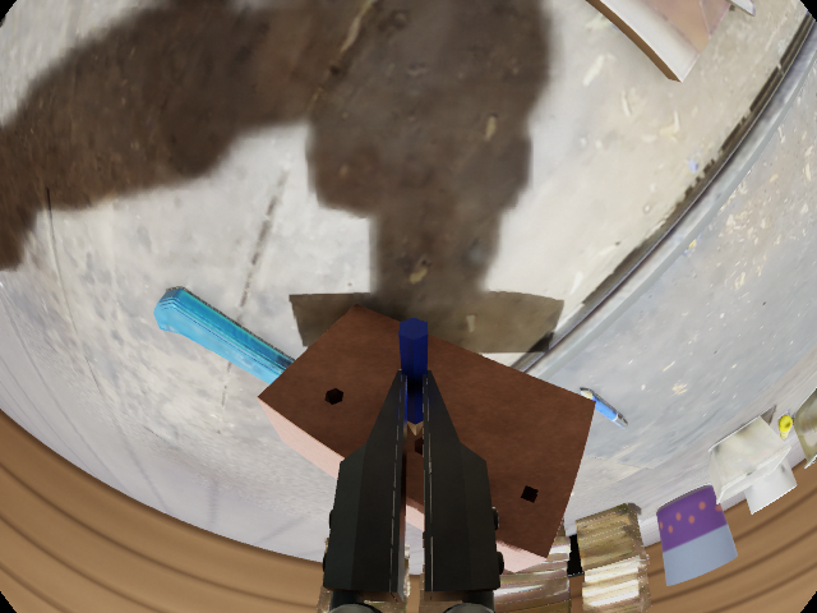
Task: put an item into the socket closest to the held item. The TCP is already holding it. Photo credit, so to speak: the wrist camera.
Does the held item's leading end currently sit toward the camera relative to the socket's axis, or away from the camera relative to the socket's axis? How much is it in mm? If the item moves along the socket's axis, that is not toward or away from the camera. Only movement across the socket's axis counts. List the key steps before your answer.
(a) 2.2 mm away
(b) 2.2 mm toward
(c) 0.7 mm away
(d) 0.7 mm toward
Leading end at (415, 434), socket at (424, 445)
Gap along the axis ≈ 13.8 mm
Pushed straight in, it lands at (415, 450)
Its miss has a component of 5.0 px toward the camera
Scale that way ≈ 2.26 px/mm
Offset = 5.0 / 2.26 = 2.2 mm
Answer: b

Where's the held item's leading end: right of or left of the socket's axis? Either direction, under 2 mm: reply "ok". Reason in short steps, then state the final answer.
Leading end at (415, 434), socket at (424, 445)
Gap along the axis ≈ 13.8 mm
Pushed straight in, it lands at (415, 450)
Its miss has a component of 8.8 px left
Scale that way ≈ 2.57 px/mm
Offset = 8.8 / 2.57 = 3.4 mm
Answer: Left

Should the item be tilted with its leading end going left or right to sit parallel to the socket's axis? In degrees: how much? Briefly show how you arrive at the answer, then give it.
Leading end at (415, 434)
50 mm back along its center line: (413, 334)
If it were straight, that would be at (418, 336)
The difference has a component of 5.4 px left
At about 4.1 px/mm, that's 5.4 / 4.1 = 1.3 mm
Its rear end leans asin(1.3 / 50) = 1° that way, so its leading end points right
Answer: 1° left
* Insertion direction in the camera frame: [0.00, 0.76, 0.65]
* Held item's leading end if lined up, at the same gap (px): (425, 429)
